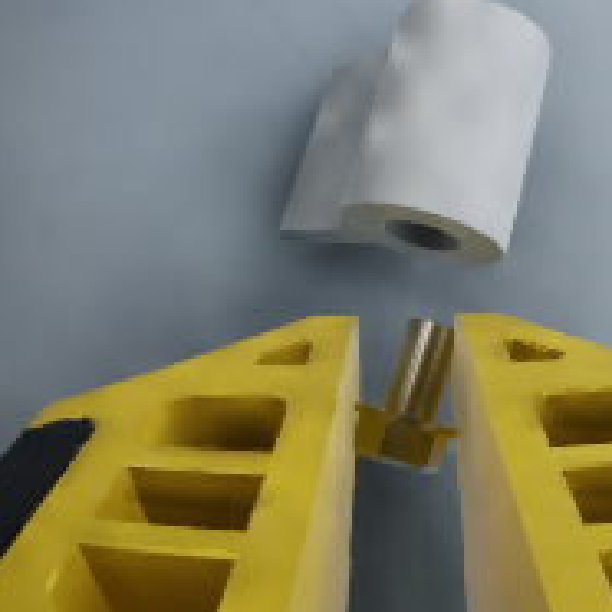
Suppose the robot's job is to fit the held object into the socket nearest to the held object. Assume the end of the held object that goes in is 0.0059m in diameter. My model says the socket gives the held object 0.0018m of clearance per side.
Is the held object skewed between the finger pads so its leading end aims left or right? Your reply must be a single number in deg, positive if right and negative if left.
16
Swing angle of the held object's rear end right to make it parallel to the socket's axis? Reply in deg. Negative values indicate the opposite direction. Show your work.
Leading end at x=434, y=325
10 mm back along its center line: x=410, y=407
If it were straight, that would be at x=410, y=407
The difference has a component of 0.1 px left
At about 8.81 px/mm, that's 0.1 / 8.81 = 0.0 mm
Its rear end leans asin(0.0 / 10) = 0° that way
=> 0
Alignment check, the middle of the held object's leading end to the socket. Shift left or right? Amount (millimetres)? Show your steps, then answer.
Leading end at x=434, y=325, socket at x=421, y=236
Gap along the axis ≈ 9.6 mm
Pushed straight in, it lands at x=454, y=249
Its miss has a component of 35.6 px right
Scale that way ≈ 8.46 px/mm
Offset = 35.6 / 8.46 = 4.2 mm
=> 4.2 mm left
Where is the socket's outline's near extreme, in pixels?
x=423, y=224
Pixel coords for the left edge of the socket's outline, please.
x=382, y=225
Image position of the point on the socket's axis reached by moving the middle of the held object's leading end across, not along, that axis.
x=399, y=313
